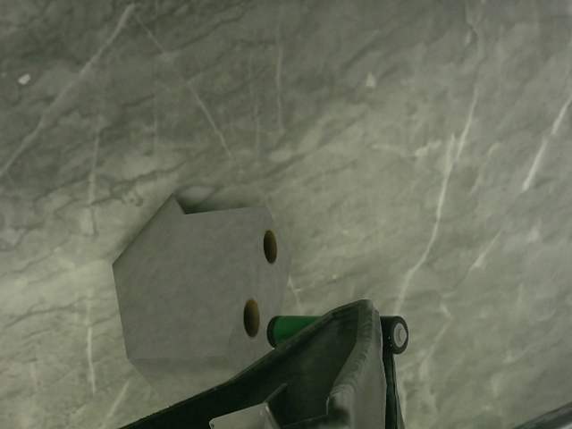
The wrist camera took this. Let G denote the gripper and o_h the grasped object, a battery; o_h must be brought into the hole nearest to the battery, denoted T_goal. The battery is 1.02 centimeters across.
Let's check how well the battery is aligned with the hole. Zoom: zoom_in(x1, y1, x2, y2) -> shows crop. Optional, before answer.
zoom_in(230, 280, 350, 400)
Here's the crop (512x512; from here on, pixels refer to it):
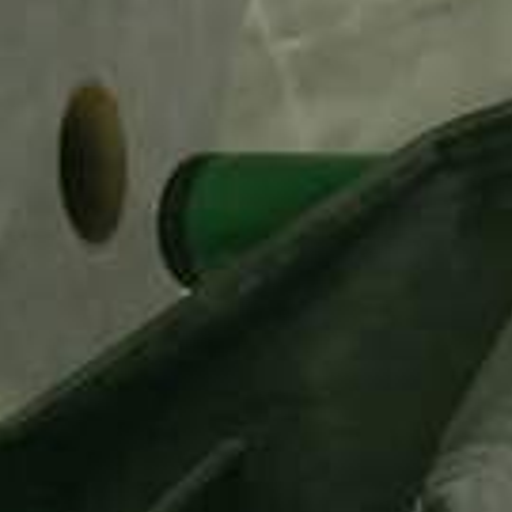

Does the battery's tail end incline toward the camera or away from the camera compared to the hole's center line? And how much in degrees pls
toward, 17°

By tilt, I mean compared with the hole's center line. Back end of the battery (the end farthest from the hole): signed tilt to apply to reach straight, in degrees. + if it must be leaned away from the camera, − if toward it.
17°

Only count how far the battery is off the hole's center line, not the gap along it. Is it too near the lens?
Yes

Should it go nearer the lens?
No

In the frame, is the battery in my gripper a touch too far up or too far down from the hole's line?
down

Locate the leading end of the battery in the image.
(196, 222)

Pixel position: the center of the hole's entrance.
(93, 164)

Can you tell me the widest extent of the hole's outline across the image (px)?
159 px

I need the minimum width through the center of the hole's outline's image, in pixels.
66 px

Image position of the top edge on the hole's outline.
(90, 85)

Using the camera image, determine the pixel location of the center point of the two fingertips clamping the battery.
(425, 260)

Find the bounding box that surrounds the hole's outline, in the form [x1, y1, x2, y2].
[59, 85, 125, 244]

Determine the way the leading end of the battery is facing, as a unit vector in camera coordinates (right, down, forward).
[-0.77, 0.09, 0.63]

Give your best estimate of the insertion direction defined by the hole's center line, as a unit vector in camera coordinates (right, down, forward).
[-0.93, 0.10, 0.36]

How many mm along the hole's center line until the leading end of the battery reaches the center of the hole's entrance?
9.0 mm

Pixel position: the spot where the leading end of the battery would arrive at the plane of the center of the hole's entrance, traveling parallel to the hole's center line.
(82, 227)

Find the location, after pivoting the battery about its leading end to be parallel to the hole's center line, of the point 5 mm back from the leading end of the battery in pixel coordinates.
(260, 219)
